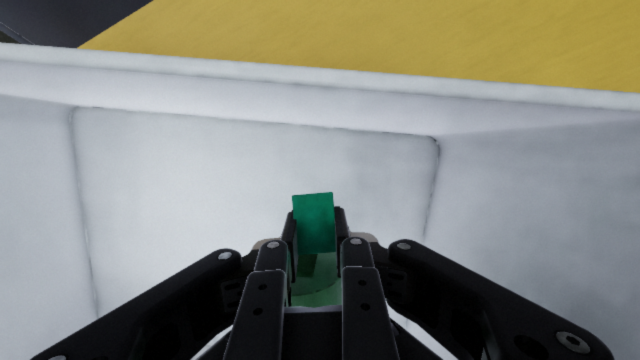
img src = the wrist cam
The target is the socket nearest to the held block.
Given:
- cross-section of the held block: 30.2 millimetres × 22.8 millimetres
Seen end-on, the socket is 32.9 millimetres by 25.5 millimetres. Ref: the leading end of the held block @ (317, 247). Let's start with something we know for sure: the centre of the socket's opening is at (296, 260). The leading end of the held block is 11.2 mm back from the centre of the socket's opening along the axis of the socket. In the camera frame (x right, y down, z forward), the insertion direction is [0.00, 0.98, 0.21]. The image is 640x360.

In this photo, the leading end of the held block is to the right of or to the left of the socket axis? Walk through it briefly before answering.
Leading end at (317, 247), socket at (296, 260)
Gap along the axis ≈ 11.2 mm
Pushed straight in, it lands at (317, 264)
Its miss has a component of 21.8 px to the right
Scale that way ≈ 1.61 px/mm
Offset = 21.8 / 1.61 = 13.5 mm
Answer: right
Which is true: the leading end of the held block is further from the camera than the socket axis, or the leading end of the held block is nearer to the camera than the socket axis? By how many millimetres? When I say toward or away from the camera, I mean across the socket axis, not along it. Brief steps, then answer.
Leading end at (317, 247), socket at (296, 260)
Gap along the axis ≈ 11.2 mm
Pushed straight in, it lands at (317, 264)
Its miss has a component of 4.7 px nearer to the camera
Scale that way ≈ 0.89 px/mm
Offset = 4.7 / 0.89 = 5.3 mm
Answer: 5.3 mm nearer
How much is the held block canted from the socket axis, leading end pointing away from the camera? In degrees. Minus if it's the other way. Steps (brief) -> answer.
If it were straight, the held block would be seen about 62° from end-on
It's seen about 78° from end-on
Its rear end leans 78 - 62 = 16° further from the camera, so its leading end points nearer to the camera
Answer: -16
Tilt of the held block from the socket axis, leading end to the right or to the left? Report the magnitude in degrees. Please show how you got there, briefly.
Leading end at (317, 247)
30 mm back along its center line: (313, 198)
If it were straight, that would be at (317, 200)
The difference has a component of 3.5 px to the left
At about 1.68 px/mm, that's 3.5 / 1.68 = 2.1 mm
Its rear end leans asin(2.1 / 30) = 4° that way, so its leading end points to the right
Answer: 4° right
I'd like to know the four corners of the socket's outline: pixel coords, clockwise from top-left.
(282, 246), (318, 248), (312, 277), (268, 274)
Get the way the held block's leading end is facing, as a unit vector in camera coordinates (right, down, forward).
[0.09, 0.99, -0.07]
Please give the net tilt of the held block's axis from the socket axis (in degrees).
17
